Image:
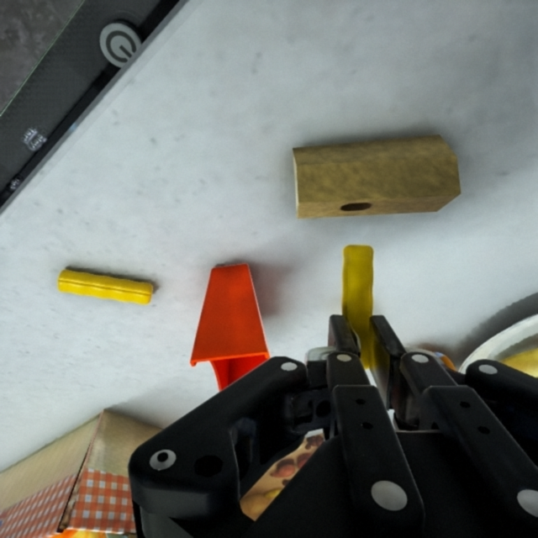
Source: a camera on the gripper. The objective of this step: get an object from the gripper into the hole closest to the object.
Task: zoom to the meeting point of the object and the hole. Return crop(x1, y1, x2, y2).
crop(220, 120, 460, 360)
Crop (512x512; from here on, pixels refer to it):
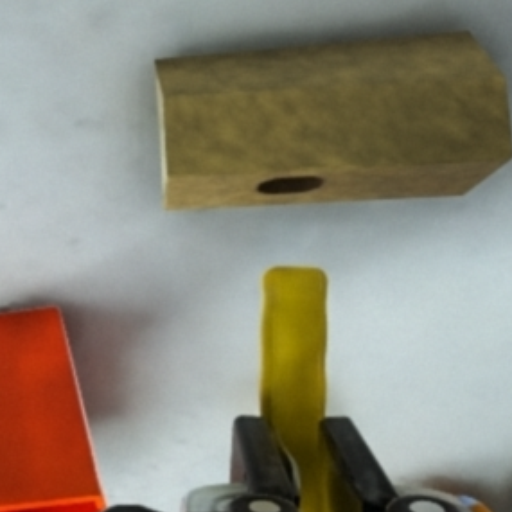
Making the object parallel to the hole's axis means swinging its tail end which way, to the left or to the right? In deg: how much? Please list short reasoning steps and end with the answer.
Leading end at [294, 267]
30 mm back along its center line: [291, 414]
If it were straight, that would be at [304, 415]
The difference has a component of 13.0 px to the left
At about 5.12 px/mm, that's 13.0 / 5.12 = 2.5 mm
Its tail end leans asin(2.5 / 30) = 5° that way, so its leading end points to the right
Answer: Right, 5°
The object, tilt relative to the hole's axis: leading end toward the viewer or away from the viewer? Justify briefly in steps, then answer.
If it were straight, the object would be seen about 79° from end-on
It's seen about 85° from end-on
Its tail end leans 85 - 79 = 6° away from the viewer, so its leading end points toward the viewer
Answer: Toward
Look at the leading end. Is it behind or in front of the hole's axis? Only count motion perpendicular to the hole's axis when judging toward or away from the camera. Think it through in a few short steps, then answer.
Leading end at [294, 267], hole at [290, 185]
Gap along the axis ≈ 19.6 mm
Pushed straight in, it lands at [287, 174]
Its miss has a component of 11.6 px toward the viewer
Scale that way ≈ 1.38 px/mm
Offset = 11.6 / 1.38 = 8.4 mm
Answer: In front
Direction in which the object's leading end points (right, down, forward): [0.02, -1.00, 0.02]
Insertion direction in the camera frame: [-0.04, -0.99, 0.14]
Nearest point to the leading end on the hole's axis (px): [296, 274]
